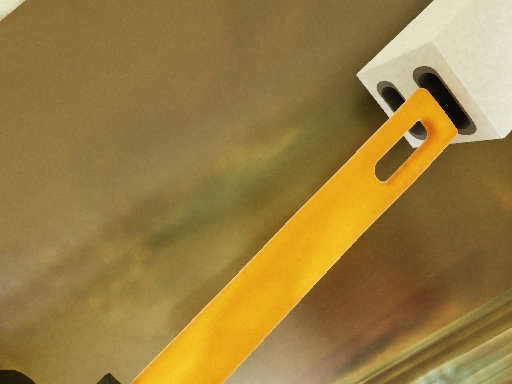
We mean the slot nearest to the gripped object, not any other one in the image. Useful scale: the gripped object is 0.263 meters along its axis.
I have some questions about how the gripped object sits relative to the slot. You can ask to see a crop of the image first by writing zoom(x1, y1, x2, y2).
zoom(220, 0, 500, 280)
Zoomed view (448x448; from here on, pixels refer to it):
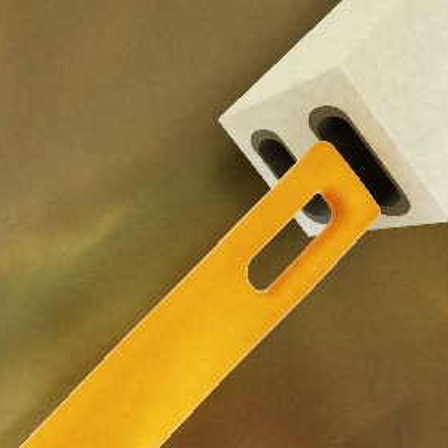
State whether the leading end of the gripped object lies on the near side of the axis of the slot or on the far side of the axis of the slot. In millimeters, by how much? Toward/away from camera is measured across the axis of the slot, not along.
3 mm to the near side
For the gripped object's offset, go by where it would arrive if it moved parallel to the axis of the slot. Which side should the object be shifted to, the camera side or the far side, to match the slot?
The far side, 3 mm.
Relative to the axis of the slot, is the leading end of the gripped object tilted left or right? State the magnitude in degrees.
0.9° left
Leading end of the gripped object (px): (351, 175)
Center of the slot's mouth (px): (358, 162)
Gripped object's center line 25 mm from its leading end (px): (275, 256)
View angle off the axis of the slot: 56.9°
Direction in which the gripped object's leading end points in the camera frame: [0.70, -0.69, 0.19]
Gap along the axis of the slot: 5 mm
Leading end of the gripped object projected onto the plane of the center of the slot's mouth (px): (367, 158)
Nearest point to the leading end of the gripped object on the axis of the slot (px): (342, 178)
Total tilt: 1.3°
